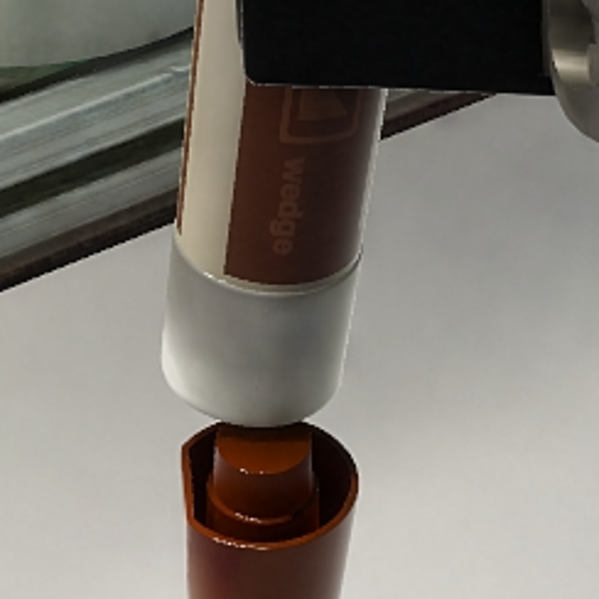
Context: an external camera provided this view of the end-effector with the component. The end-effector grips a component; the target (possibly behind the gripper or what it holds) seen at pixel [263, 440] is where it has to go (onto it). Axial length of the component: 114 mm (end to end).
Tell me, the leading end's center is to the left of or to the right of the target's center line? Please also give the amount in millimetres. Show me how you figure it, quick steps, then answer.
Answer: Leading end at (251, 367), target at (263, 440)
Gap along the axis ≈ 1.4 mm
Pushed straight on, it lands at (251, 377)
Its miss has a component of 13.0 px left
Scale that way ≈ 10.31 px/mm
Offset = 13.0 / 10.31 = 1.3 mm
=> Left, 1.3 mm
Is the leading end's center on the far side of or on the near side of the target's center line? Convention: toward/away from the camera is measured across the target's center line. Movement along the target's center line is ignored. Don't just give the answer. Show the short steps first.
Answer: Leading end at (251, 367), target at (263, 440)
Gap along the axis ≈ 1.4 mm
Pushed straight on, it lands at (251, 377)
Its miss has a component of 62.7 px to the far side
Scale that way ≈ 6.99 px/mm
Offset = 62.7 / 6.99 = 9.0 mm
=> Far side
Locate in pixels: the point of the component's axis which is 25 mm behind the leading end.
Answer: (278, 159)
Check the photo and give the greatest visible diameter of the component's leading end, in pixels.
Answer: 182 px
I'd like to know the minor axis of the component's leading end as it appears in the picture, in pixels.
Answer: 118 px
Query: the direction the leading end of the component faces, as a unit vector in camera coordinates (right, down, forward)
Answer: [-0.10, 0.74, 0.67]
